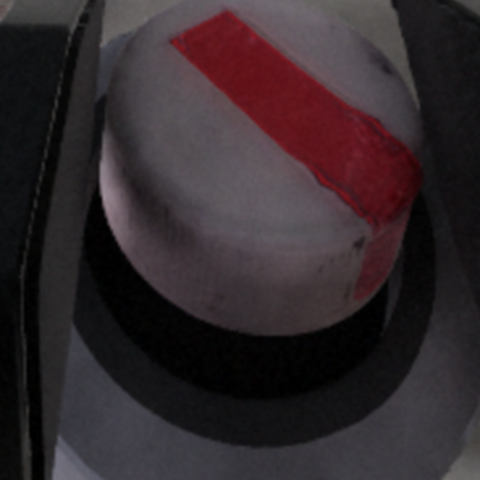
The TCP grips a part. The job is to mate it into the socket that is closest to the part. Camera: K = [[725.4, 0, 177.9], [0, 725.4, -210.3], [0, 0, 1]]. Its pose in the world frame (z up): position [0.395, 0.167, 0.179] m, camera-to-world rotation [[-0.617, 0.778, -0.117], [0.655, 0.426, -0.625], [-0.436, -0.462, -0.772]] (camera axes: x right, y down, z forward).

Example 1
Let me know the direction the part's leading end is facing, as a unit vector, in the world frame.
[0.71, 0.07, -0.70]

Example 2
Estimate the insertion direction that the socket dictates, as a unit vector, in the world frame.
[0.65, 0.00, -0.76]

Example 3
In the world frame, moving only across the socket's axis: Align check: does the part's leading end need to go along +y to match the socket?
Yes

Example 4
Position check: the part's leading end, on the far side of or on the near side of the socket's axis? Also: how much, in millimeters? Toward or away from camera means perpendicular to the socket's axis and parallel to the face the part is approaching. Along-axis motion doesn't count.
Far side, 1.8 mm

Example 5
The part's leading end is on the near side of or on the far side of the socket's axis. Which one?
Far side

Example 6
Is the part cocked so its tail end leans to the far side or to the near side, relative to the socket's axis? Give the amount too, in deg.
Far side, 6°

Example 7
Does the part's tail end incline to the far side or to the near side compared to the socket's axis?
Far side

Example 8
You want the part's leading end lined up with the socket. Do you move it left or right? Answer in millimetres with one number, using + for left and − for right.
0.2

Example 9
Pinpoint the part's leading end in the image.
(250, 172)

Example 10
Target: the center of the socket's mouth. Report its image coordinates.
(242, 204)

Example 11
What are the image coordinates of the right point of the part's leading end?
(403, 216)

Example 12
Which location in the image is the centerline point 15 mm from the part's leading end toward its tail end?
(265, 88)

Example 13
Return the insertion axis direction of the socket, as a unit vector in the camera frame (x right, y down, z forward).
[-0.07, 0.86, 0.51]

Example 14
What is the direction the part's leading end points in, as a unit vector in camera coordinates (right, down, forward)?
[-0.08, 0.91, 0.41]

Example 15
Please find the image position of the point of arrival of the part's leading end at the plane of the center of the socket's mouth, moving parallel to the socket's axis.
(246, 192)
